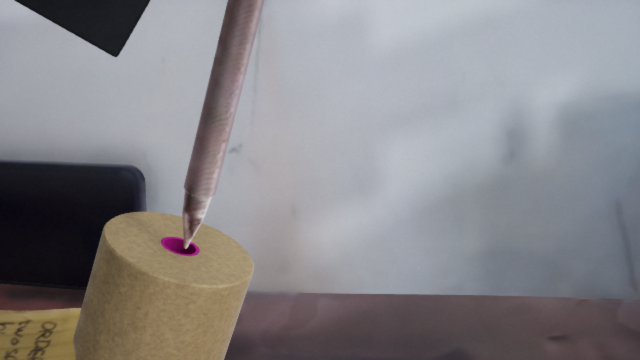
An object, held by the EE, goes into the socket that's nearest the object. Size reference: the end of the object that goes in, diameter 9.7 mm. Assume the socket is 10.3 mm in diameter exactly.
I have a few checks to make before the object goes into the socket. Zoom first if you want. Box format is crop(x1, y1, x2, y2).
crop(100, 160, 250, 310)
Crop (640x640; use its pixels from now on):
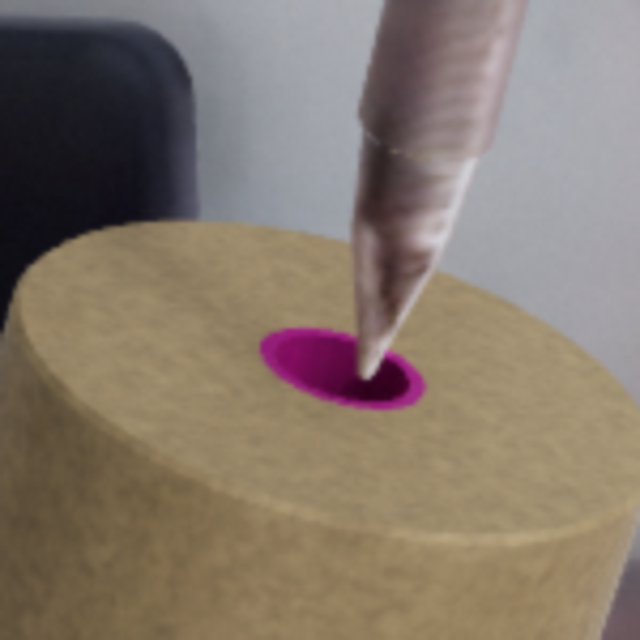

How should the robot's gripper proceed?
Tilt the object's tail end 3° to the right and 6° further from the camera, pivoting on its leading end. Move the object 0.0017 m to the left and 0.0078 m further from the camera. Then guide it straight in.

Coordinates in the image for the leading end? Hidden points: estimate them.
(364, 375)

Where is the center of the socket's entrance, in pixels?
(342, 368)

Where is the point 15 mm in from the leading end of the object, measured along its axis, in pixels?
(408, 196)

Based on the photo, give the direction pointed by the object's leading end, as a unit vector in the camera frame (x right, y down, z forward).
[-0.27, 0.88, 0.40]

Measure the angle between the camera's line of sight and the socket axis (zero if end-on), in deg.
66

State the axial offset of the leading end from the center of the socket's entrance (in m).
0.0034

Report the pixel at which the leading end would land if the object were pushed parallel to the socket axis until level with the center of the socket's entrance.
(351, 416)

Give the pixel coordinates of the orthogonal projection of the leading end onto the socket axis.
(355, 327)

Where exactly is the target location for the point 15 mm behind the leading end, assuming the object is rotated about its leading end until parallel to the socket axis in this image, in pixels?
(421, 191)
